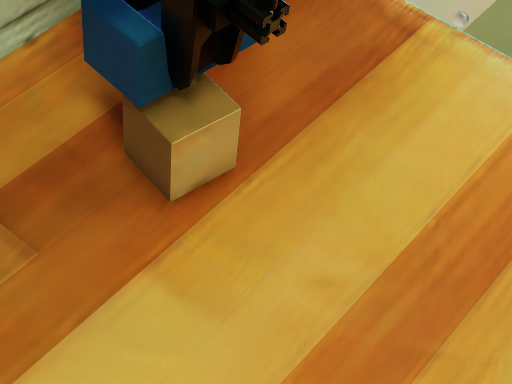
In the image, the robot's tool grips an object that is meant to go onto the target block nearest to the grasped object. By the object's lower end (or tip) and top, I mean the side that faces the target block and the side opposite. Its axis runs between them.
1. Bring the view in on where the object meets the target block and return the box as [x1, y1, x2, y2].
[40, 0, 350, 310]
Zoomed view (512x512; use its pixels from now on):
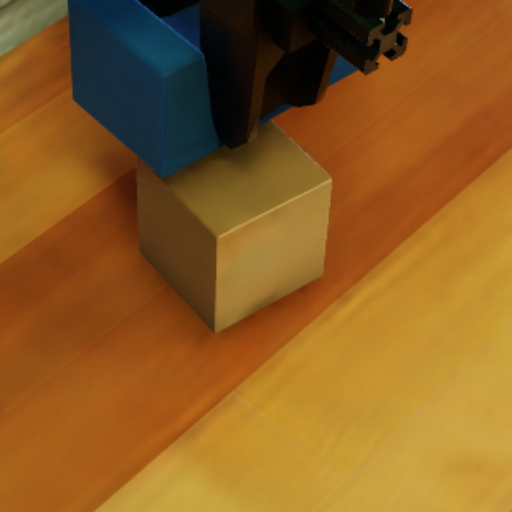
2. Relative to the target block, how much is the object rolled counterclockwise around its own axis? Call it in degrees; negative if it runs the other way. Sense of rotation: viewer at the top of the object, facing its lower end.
5
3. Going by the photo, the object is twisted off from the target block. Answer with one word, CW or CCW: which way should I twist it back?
CW
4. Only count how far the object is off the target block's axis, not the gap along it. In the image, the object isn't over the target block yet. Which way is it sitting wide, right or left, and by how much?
Left, 2 mm
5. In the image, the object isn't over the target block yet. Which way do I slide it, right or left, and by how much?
Right, 2 mm
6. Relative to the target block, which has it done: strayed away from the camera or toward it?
away
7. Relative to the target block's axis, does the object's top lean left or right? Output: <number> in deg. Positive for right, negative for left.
1
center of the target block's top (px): (233,165)
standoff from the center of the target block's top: 3 mm
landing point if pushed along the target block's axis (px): (227,90)
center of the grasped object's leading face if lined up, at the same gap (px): (234,155)
